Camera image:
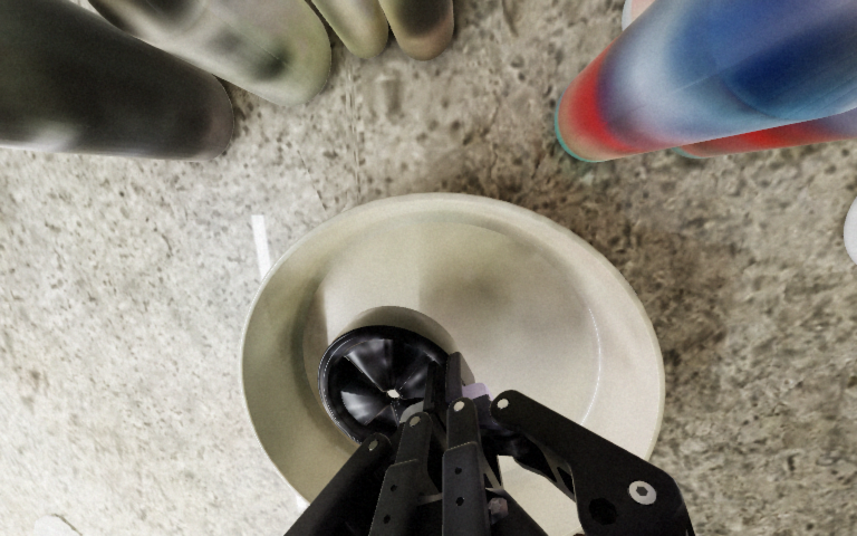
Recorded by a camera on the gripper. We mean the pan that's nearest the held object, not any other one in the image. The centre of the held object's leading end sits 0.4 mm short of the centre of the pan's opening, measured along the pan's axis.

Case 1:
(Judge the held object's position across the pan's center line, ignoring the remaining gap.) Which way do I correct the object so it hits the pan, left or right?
right
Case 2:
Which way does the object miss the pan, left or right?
left
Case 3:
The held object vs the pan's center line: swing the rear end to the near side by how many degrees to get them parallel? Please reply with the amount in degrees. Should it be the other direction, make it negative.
1
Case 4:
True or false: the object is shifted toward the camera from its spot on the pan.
True
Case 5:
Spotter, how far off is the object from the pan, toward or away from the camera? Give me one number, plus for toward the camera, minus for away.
+27.2 mm
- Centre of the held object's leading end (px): (398, 365)
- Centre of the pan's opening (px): (435, 409)
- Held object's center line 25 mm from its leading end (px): (389, 391)
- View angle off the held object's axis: 36 degrees
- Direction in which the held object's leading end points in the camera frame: [0.12, -0.28, 0.95]
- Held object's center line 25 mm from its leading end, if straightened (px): (390, 390)
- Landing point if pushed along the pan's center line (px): (398, 365)
